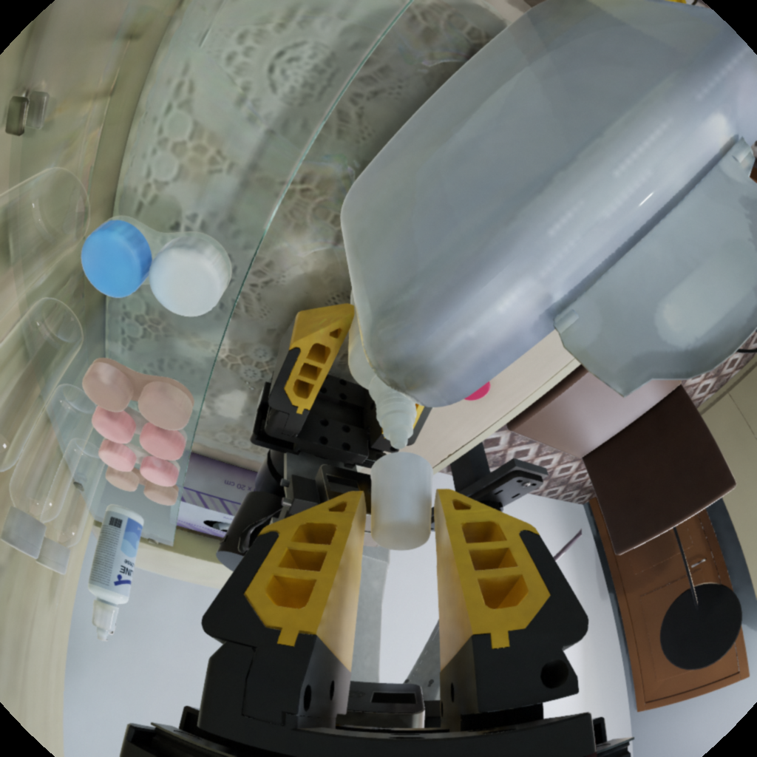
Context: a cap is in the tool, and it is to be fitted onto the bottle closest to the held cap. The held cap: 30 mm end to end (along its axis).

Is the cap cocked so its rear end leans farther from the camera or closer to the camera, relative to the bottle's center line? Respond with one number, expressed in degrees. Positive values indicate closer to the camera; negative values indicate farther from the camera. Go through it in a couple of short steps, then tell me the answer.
If it were straight, the cap would be seen about 63° from end-on
It's seen about 47° from end-on
Its rear end leans 63 - 47 = 16° closer to the camera, so its leading end points farther from the camera
Answer: +16
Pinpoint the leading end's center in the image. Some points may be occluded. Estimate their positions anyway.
(401, 473)
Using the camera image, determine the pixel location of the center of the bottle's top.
(399, 446)
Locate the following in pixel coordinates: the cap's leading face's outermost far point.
(403, 493)
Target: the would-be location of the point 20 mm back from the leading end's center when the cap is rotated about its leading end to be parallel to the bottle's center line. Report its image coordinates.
(406, 520)
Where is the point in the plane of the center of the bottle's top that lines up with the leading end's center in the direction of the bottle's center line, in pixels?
(399, 446)
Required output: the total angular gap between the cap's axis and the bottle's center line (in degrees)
16
